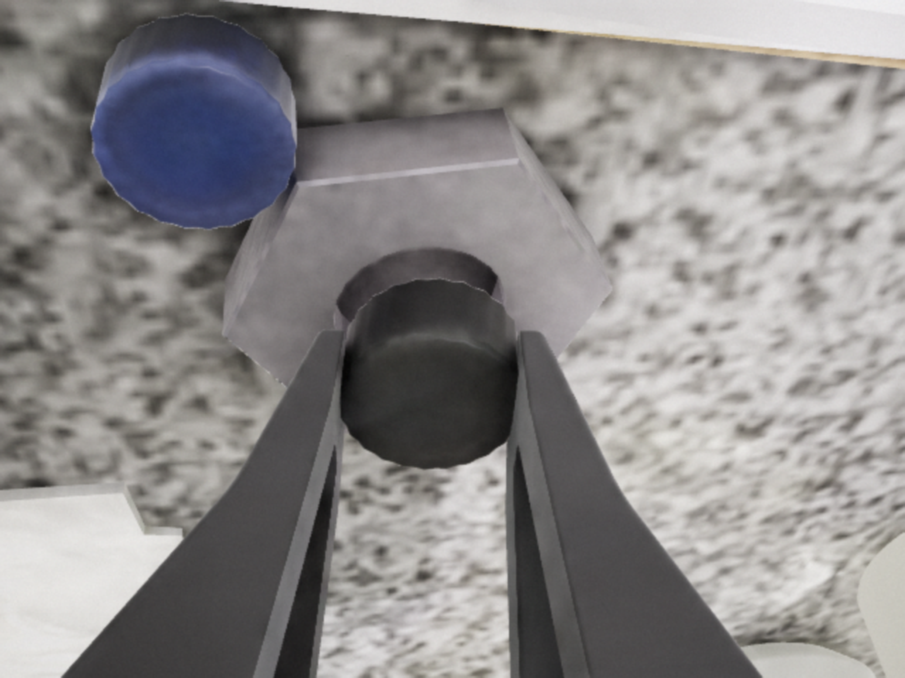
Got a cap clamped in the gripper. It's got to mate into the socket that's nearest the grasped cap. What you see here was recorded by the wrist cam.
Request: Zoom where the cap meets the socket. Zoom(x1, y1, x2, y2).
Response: zoom(250, 150, 620, 520)
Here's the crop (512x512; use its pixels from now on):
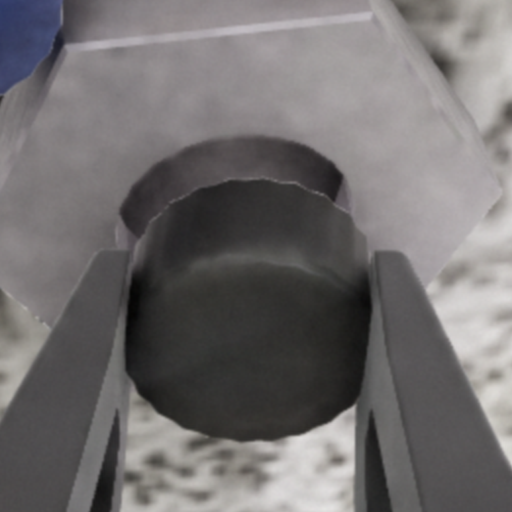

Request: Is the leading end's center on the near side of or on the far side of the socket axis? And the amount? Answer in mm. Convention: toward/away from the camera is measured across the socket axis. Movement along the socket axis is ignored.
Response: 5 mm to the near side

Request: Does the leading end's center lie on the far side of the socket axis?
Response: no

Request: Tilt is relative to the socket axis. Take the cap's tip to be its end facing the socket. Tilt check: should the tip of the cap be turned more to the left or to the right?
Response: left

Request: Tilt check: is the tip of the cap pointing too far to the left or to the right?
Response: right

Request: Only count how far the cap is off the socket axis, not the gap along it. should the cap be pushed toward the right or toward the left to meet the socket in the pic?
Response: toward the left

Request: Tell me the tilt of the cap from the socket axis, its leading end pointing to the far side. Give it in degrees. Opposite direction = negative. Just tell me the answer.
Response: 6.6

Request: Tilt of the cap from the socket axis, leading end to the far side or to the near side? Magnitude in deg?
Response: 6.6° to the far side

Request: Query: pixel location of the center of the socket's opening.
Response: (236, 227)

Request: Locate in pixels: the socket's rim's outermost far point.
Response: (250, 309)

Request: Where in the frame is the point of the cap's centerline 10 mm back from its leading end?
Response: (251, 336)

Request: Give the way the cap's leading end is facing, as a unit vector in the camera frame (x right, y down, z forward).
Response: [0.00, -0.62, 0.78]

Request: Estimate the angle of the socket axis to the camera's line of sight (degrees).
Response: 43.0

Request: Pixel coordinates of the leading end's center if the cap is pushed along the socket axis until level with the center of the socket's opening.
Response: (239, 196)

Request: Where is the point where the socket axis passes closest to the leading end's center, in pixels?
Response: (248, 303)
